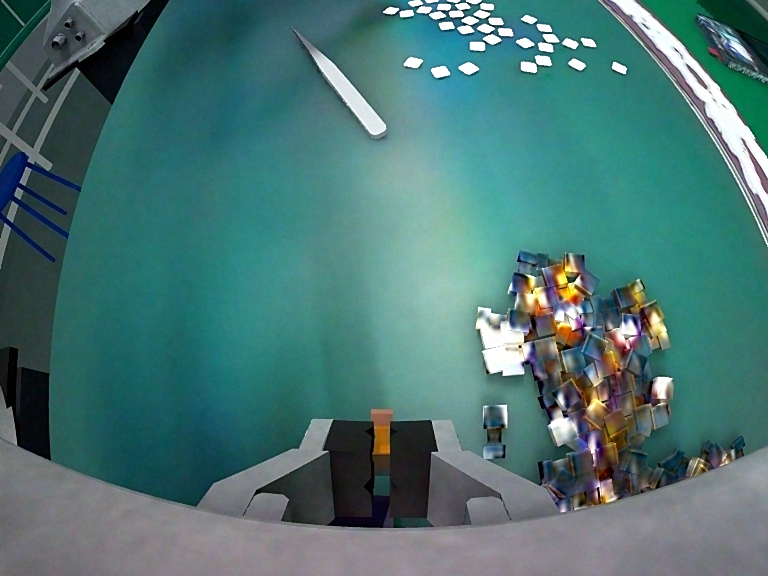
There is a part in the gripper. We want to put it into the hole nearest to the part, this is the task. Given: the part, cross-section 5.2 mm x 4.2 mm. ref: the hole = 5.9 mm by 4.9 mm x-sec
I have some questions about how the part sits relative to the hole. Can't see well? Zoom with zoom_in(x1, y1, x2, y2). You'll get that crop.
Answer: zoom_in(240, 350, 450, 560)
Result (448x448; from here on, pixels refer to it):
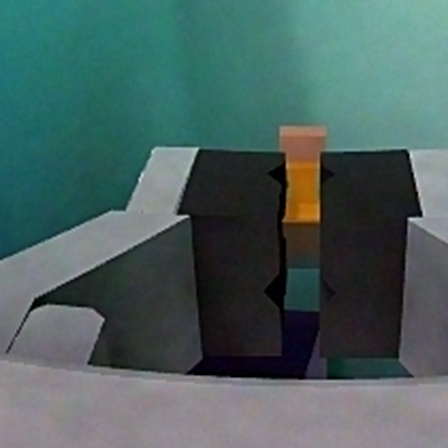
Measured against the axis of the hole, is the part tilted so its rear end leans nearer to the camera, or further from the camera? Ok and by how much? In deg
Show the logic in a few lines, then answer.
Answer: Leading end at [303, 257]
10 mm back along its center line: [302, 189]
If it were straight, that would be at [301, 180]
The difference has a component of 6.7 px nearer to the camera
At about 3.12 px/mm, that's 6.7 / 3.12 = 2.1 mm
Its rear end leans asin(2.1 / 10) = 12° that way, so its leading end points further from the camera
So: nearer, 12°
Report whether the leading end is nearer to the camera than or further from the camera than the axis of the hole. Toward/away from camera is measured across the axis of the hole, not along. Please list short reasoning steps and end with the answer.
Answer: Leading end at [303, 257], hole at [249, 381]
Gap along the axis ≈ 16.3 mm
Pushed straight in, it lands at [306, 368]
Its miss has a component of 10.8 px further from the camera
Scale that way ≈ 4.35 px/mm
Offset = 10.8 / 4.35 = 2.5 mm
So: further
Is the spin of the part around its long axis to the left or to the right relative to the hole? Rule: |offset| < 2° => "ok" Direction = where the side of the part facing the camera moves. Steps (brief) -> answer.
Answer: Across its leading end, its midline runs from [281, 257] to [325, 258]
Matched to the hole, that would run from [281, 255] to [325, 259]
So it's rolled about 8° to the right
So: right
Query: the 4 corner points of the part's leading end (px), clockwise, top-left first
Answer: [282, 246], [326, 247], [325, 269], [280, 268]
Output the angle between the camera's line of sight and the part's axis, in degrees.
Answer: 51°
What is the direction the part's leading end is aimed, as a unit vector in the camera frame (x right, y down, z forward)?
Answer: [0.01, 0.98, 0.18]
